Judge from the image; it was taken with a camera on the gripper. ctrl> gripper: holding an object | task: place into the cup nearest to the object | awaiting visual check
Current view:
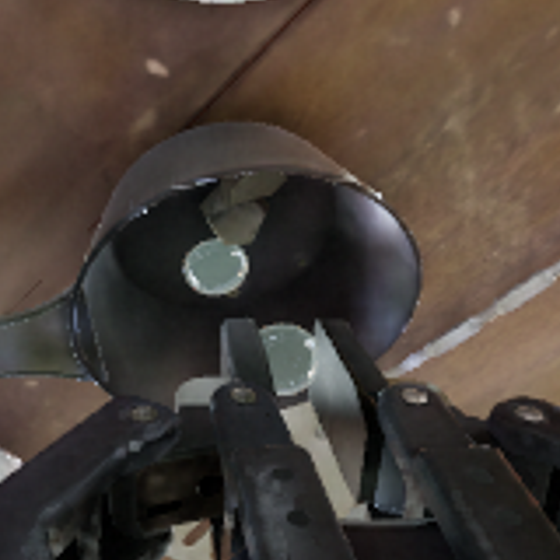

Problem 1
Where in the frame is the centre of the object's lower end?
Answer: (278, 352)
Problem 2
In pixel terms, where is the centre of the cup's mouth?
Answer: (247, 316)
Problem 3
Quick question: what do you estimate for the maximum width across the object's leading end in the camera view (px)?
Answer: 74 px
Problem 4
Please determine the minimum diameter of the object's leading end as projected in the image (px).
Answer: 61 px
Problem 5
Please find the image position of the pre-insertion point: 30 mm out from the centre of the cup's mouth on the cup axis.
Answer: (269, 407)
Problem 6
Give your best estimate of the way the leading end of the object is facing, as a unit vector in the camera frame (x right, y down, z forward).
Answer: [-0.01, -0.48, 0.88]
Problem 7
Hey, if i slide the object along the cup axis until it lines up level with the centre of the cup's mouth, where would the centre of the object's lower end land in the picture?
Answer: (271, 324)
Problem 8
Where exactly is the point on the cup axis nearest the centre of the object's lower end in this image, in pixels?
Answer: (254, 344)
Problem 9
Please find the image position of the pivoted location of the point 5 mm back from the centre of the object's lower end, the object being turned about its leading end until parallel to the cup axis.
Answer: (283, 367)
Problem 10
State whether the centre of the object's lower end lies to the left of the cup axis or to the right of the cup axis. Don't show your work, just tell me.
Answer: Right
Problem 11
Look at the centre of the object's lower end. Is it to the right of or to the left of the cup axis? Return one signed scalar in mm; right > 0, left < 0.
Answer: +5.2
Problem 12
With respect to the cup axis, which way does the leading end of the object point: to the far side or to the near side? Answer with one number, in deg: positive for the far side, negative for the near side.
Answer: +14
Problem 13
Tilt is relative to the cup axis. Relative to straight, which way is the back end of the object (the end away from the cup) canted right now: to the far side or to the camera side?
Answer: Camera side
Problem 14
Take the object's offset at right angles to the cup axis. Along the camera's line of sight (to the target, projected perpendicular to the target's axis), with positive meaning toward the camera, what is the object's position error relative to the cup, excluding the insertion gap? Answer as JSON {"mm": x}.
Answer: {"mm": -5.0}
